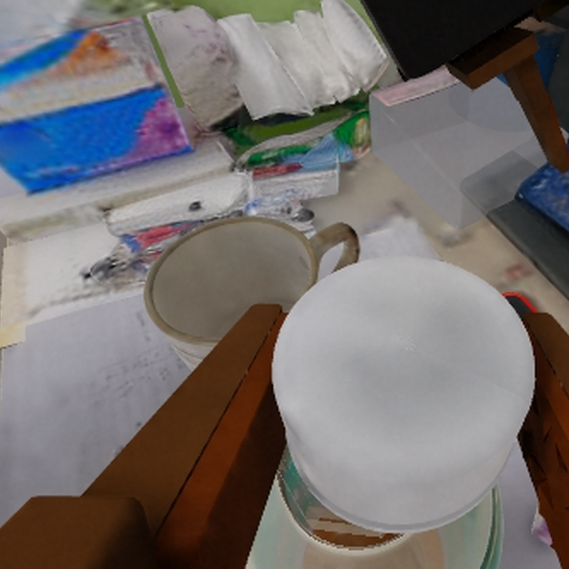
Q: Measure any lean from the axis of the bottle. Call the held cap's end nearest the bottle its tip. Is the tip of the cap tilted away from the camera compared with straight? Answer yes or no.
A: no
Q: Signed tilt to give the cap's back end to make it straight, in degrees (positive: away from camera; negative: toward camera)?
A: -4.0°
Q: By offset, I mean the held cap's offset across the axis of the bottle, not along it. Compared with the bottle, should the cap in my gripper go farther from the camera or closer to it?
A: It should go closer to the camera.
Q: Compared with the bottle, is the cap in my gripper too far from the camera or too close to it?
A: It's too far from the camera.
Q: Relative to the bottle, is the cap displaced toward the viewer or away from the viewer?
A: Away from the viewer
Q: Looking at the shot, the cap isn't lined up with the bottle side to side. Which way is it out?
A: Right
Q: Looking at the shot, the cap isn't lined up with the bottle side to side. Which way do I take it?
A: Left
